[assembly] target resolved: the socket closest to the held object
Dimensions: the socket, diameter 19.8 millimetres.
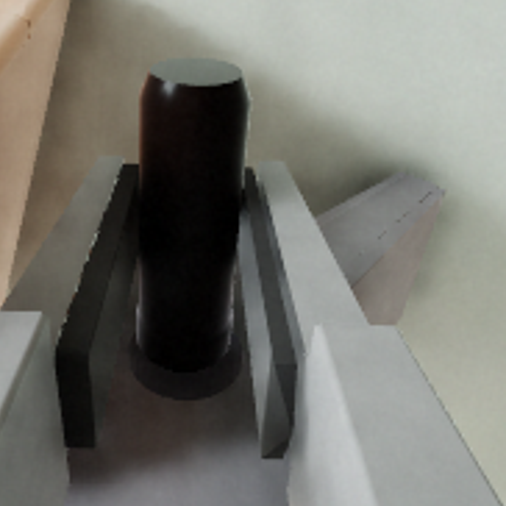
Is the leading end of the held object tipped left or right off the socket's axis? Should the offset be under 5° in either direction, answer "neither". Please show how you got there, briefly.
Leading end at [183, 336]
30 mm back along its center line: [190, 186]
If it were straight, that would be at [188, 189]
The difference has a component of 1.7 px right
At about 6.9 px/mm, that's 1.7 / 6.9 = 0.2 mm
Its back end leans asin(0.2 / 30) = 0° that way
Answer: neither

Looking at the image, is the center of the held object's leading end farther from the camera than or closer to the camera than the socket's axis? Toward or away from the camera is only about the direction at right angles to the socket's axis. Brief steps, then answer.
Leading end at [183, 336], socket at [185, 351]
Gap along the axis ≈ 0.4 mm
Pushed straight in, it lands at [183, 337]
Its miss has a component of 14.0 px farther from the camera
Scale that way ≈ 4.33 px/mm
Offset = 14.0 / 4.33 = 3.2 mm
Answer: Farther

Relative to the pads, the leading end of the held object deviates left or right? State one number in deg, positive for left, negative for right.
1

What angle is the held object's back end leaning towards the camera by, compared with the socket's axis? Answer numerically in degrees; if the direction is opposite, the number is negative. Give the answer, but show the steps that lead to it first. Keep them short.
If it were straight, the held object would be seen about 44° from end-on
It's seen about 45° from end-on
Its back end leans 45 - 44 = 1° farther from the camera, so its leading end points closer to the camera
Answer: -1

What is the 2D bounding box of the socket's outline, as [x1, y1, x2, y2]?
[127, 311, 243, 400]

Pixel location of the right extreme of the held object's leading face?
[230, 338]

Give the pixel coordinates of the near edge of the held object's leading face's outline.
[182, 372]

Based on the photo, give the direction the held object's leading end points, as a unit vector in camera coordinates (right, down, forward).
[-0.03, 0.84, 0.53]

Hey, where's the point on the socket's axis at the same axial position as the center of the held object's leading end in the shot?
[185, 350]
